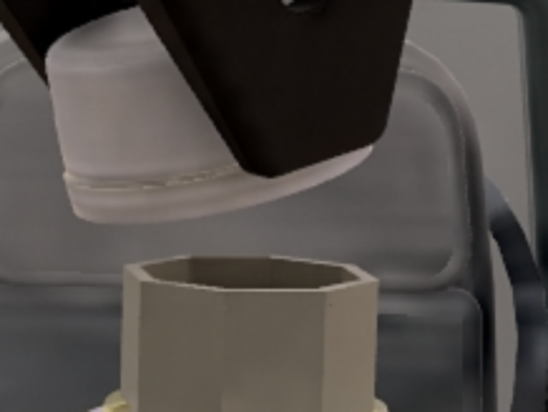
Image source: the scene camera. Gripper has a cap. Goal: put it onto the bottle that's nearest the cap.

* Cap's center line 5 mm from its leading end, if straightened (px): [224, 124]
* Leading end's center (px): [223, 175]
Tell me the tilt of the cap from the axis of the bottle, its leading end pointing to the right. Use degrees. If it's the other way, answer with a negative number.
+14
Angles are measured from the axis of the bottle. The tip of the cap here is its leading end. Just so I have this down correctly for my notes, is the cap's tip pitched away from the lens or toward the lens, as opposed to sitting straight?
Away
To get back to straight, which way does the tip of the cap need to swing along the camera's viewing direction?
Toward the camera
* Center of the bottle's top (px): [250, 272]
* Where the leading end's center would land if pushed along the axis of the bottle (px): [221, 248]
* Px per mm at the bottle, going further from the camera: 1.6
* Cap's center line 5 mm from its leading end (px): [212, 126]
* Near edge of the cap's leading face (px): [226, 212]
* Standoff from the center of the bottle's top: 7.2 mm
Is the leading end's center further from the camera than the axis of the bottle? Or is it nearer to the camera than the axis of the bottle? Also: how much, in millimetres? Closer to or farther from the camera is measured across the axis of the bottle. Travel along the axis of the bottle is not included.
Further, 15.3 mm
